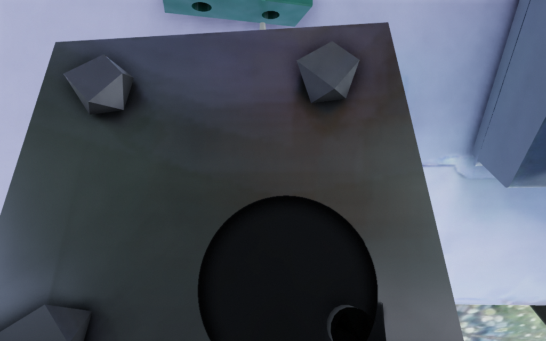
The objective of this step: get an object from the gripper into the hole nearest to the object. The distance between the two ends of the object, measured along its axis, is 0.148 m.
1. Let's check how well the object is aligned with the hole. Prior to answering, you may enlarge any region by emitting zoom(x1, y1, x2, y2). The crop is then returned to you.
zoom(210, 0, 310, 100)
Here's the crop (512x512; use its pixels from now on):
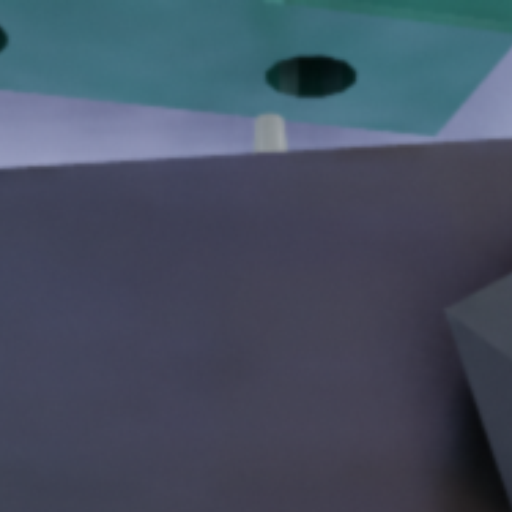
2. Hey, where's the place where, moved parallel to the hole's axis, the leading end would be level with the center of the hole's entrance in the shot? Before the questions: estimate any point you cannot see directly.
[268, 77]
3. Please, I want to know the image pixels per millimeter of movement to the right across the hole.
14.2
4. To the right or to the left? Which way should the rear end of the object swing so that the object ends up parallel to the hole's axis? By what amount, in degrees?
2° left
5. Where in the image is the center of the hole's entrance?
[311, 77]
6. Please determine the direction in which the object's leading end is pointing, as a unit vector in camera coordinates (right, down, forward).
[-0.04, -1.00, 0.02]
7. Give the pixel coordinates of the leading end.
[269, 120]
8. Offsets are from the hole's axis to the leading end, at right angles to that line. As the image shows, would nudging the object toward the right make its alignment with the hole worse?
No
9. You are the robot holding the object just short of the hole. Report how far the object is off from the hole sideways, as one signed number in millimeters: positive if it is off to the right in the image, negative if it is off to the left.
-3.0 mm
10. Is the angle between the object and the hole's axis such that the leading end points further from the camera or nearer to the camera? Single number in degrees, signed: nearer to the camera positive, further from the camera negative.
-6
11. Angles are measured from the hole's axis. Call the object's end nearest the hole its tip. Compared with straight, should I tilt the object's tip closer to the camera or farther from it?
Closer to the camera.
